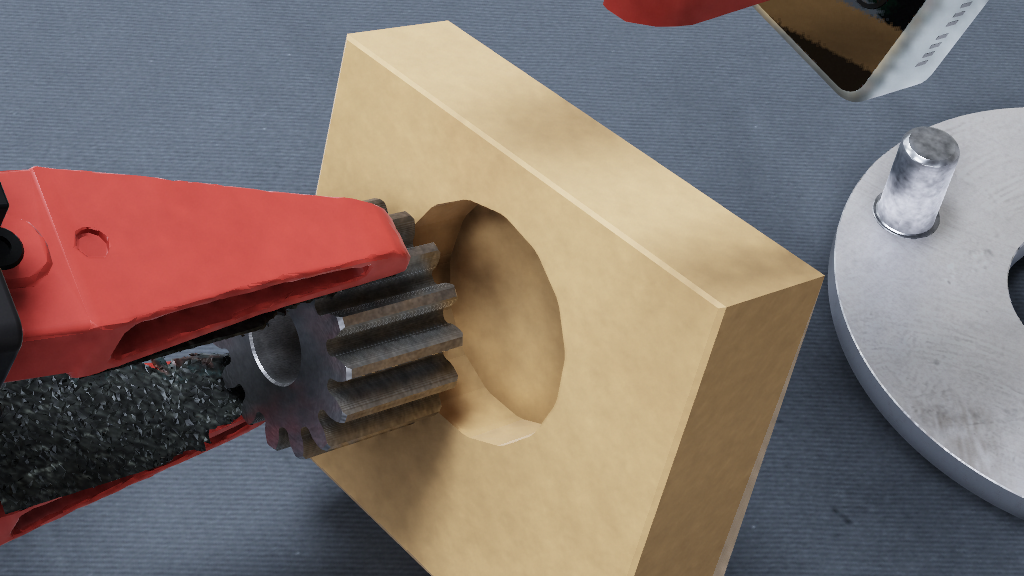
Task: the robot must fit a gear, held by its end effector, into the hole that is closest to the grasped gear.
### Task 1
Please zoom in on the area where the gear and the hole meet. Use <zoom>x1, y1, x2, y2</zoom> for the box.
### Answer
<zoom>170, 110, 620, 560</zoom>
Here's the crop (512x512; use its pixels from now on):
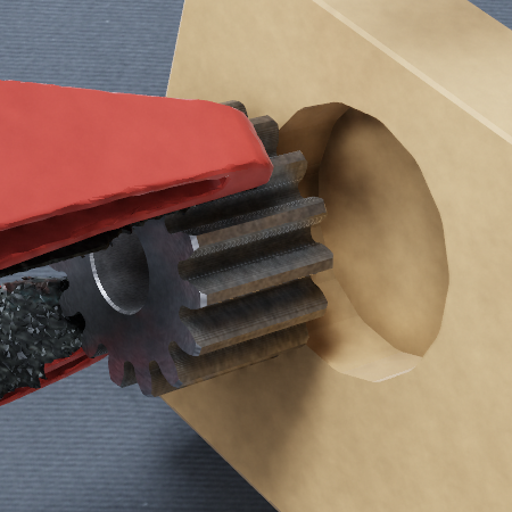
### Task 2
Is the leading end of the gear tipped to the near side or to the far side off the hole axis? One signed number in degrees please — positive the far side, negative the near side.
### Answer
-1
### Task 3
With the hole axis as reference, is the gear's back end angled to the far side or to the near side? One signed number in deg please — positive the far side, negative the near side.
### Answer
1
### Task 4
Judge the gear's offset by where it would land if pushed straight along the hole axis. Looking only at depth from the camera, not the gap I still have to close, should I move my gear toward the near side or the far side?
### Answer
Toward the near side.
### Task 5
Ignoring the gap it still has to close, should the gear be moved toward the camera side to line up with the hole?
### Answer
Yes
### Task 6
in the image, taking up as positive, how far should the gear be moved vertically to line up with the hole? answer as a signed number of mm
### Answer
-6 mm
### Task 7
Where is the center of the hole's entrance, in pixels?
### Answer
(347, 243)
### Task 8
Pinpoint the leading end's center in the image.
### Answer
(249, 228)
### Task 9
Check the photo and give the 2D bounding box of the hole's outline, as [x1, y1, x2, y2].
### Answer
[256, 103, 449, 381]
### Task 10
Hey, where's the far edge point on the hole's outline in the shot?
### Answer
(263, 265)
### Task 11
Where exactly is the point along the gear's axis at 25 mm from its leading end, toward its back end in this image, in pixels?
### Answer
(121, 263)
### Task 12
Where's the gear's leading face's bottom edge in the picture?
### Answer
(285, 355)
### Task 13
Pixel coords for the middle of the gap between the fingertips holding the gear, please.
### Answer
(200, 253)
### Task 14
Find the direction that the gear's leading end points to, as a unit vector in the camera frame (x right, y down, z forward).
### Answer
[0.74, -0.20, 0.64]
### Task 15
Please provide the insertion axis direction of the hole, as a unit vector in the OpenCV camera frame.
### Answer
[0.73, -0.20, 0.66]
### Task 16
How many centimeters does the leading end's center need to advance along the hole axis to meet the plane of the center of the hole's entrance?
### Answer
0.2 cm
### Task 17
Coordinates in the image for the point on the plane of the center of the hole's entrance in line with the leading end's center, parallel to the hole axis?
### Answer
(261, 225)
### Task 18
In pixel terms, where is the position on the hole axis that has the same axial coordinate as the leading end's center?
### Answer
(336, 246)
